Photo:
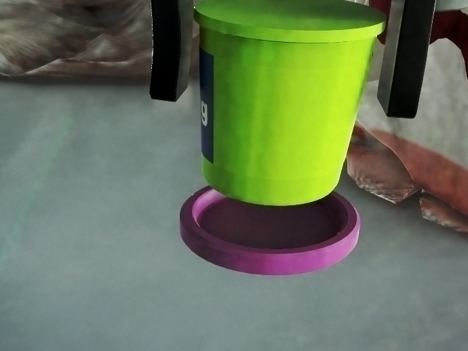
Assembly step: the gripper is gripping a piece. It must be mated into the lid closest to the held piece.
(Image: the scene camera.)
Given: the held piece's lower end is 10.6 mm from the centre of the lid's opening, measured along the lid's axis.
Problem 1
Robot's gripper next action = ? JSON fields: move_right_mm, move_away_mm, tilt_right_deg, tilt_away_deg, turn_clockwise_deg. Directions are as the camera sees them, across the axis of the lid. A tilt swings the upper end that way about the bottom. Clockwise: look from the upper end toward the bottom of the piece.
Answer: {"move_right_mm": 0.3, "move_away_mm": -0.3, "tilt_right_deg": -2, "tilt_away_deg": 0, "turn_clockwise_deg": 0}

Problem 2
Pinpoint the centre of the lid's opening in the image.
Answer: (269, 210)

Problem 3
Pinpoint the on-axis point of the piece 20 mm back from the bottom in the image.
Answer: (274, 109)

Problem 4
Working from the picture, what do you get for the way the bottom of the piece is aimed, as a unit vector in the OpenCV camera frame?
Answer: [-0.03, 0.91, 0.42]

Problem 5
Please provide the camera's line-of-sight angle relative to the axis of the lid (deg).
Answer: 62°

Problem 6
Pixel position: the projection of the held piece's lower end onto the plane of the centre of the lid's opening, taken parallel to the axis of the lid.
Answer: (268, 210)
